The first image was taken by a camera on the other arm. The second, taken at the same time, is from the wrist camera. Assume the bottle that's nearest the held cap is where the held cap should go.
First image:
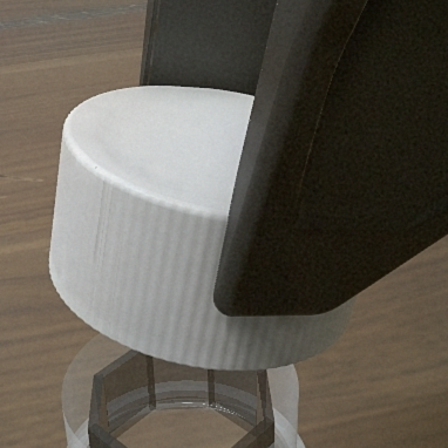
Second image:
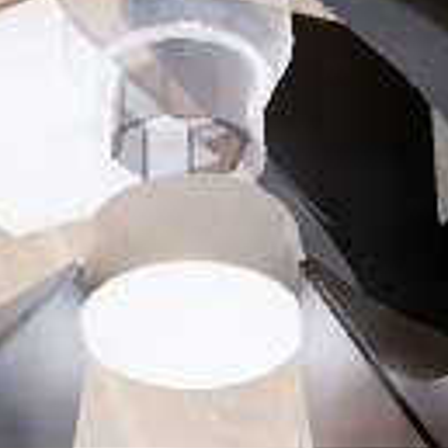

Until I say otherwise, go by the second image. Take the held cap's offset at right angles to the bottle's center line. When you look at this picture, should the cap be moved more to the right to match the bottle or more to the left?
left
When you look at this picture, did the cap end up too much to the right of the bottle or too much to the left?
right
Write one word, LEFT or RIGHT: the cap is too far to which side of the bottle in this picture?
RIGHT
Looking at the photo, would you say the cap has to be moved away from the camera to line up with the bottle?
Yes
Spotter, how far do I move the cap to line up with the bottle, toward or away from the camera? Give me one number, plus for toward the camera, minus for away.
-2.9 mm
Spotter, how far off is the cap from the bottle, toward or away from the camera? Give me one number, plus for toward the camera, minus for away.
+2.9 mm
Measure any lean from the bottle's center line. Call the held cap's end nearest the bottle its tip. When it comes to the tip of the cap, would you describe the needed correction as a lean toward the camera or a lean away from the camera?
Toward
